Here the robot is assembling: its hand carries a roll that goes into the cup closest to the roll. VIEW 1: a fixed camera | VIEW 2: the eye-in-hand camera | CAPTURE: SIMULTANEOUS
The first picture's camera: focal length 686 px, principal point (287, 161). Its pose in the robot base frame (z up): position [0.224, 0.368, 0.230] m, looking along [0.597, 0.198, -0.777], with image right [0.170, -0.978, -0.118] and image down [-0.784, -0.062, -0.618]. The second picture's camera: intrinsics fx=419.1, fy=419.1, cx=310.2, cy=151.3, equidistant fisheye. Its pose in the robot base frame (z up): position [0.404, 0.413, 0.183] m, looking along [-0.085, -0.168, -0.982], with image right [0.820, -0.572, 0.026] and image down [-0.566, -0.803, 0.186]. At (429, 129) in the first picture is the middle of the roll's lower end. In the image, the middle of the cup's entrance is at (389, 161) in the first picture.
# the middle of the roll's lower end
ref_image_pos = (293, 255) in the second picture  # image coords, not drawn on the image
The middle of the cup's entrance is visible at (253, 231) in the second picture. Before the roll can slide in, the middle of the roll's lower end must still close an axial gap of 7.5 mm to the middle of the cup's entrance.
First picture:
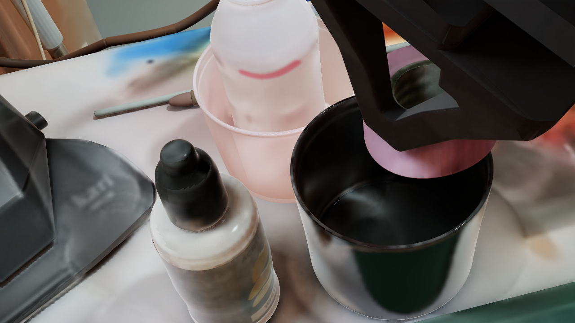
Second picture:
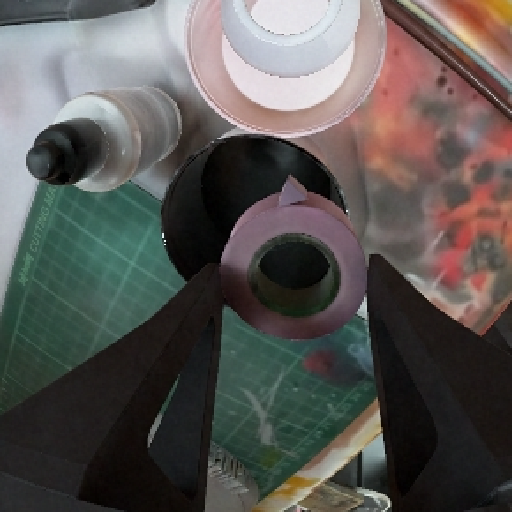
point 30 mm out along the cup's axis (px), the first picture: (389, 97)
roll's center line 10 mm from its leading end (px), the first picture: (428, 106)
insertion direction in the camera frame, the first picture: [0.12, 0.62, 0.78]
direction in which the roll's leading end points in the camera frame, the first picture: [0.19, 0.67, 0.72]
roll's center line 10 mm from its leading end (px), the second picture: (293, 266)
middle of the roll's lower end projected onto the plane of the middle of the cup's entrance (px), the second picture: (294, 245)
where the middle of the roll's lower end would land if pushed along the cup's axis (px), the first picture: (428, 144)
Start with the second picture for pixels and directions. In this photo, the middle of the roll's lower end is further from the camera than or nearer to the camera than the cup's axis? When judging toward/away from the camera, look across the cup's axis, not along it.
further
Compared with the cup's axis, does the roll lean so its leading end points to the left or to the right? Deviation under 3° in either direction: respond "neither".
neither
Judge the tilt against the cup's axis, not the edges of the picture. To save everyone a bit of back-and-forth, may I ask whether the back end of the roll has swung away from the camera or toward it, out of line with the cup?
Toward
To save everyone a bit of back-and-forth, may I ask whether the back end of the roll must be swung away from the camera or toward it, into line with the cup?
Away
